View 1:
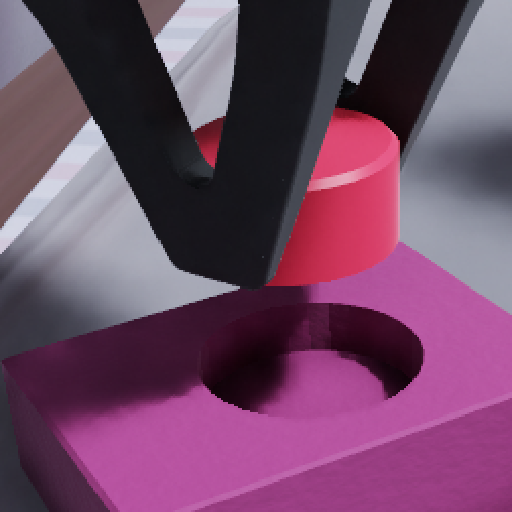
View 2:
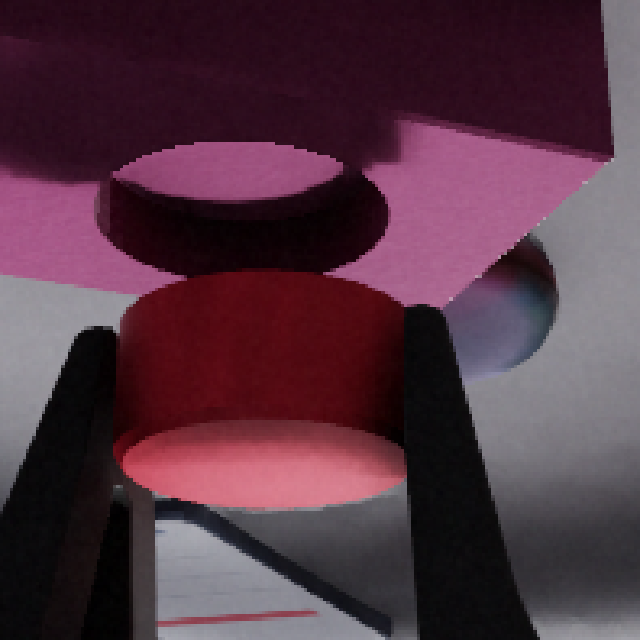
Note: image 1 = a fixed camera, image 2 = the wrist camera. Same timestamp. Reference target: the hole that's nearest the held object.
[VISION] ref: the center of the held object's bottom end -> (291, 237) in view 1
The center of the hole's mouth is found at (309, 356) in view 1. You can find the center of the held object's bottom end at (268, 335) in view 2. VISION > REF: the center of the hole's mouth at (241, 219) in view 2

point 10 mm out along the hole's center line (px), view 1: (306, 293)
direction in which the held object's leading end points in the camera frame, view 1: [0.07, 0.84, 0.53]
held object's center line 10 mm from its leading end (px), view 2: (267, 429)
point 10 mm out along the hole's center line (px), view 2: (239, 303)
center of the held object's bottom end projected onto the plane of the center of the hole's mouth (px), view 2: (270, 196)
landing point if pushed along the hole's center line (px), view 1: (296, 336)
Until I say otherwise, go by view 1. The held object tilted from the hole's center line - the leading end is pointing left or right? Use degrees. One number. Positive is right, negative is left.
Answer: 0
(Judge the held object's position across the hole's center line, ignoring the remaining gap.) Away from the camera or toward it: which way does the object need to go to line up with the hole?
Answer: toward
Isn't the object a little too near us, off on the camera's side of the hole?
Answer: No
